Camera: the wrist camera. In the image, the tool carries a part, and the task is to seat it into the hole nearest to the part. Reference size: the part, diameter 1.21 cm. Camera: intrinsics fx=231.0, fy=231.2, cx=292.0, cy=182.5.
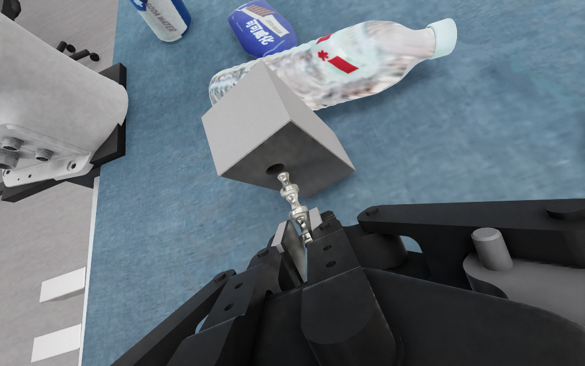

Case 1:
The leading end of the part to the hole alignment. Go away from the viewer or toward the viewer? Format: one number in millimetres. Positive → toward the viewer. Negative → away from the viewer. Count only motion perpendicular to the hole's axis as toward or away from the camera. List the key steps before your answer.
Leading end at (282, 173), hole at (275, 169)
Gap along the axis ≈ 3.0 mm
Pushed straight in, it lands at (280, 170)
Its miss has a component of 2.7 px away from the viewer
Scale that way ≈ 0.69 px/mm
Offset = 2.7 / 0.69 = 3.9 mm
=> 3.9
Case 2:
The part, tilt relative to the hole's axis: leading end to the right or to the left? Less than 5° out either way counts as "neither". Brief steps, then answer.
Leading end at (282, 173)
30 mm back along its center line: (299, 214)
If it were straight, that would be at (299, 214)
The difference has a component of 0.3 px to the left
At about 1.62 px/mm, that's 0.3 / 1.62 = 0.2 mm
Its back end leans asin(0.2 / 30) = 0° that way
=> neither
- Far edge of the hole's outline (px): (276, 173)
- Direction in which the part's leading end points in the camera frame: [-0.36, -0.84, 0.40]
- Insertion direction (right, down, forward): [-0.37, -0.84, 0.39]
